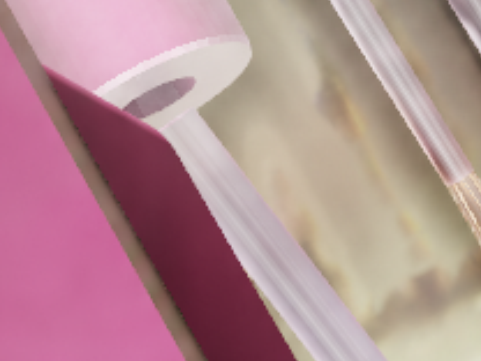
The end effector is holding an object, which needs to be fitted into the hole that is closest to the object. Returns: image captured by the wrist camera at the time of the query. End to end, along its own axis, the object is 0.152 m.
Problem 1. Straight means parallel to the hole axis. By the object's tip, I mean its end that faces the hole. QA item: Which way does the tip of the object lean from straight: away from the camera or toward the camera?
The tip leans 18° toward the camera.
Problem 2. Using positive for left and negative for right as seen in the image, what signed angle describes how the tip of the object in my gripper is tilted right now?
9°
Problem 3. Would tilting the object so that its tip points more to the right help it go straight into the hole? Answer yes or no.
yes
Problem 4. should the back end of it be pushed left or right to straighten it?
left
